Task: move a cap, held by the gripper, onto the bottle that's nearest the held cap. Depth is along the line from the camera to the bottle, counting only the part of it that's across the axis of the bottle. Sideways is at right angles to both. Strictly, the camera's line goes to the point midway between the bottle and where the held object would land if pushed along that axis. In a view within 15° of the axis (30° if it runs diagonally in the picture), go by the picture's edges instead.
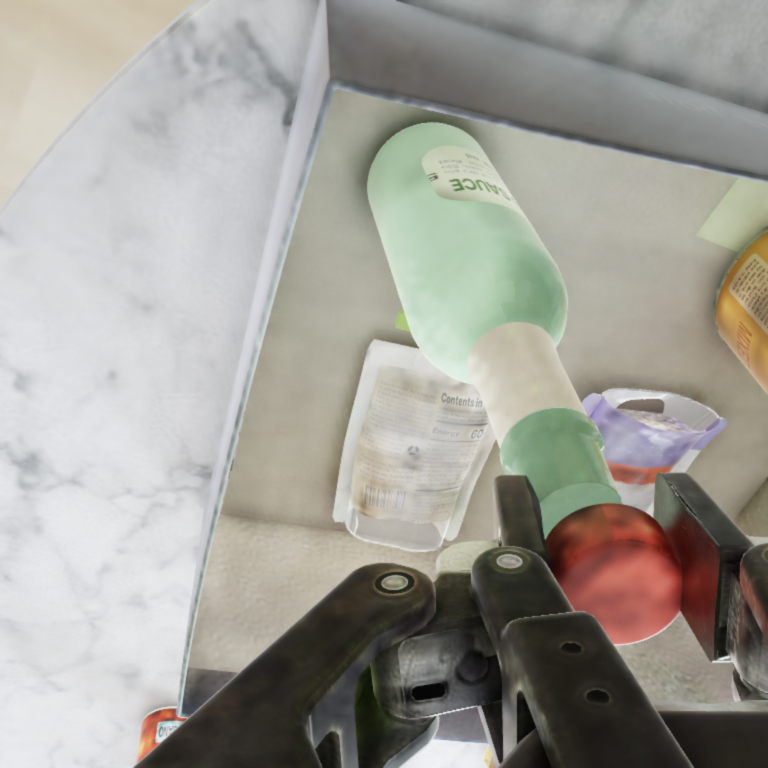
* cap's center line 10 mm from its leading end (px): [616, 585]
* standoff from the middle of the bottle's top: 12.1 mm
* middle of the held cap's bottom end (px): [604, 555]
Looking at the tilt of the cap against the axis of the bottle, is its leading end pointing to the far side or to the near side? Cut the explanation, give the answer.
far side
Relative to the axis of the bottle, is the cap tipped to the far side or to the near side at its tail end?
near side
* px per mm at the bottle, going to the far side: 3.0
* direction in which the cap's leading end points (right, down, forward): [0.03, -0.39, 0.92]
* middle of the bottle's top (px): [577, 515]
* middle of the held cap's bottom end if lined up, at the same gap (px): [593, 558]
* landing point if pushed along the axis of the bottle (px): [587, 512]
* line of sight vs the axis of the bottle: 51°
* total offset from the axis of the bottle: 2.3 mm
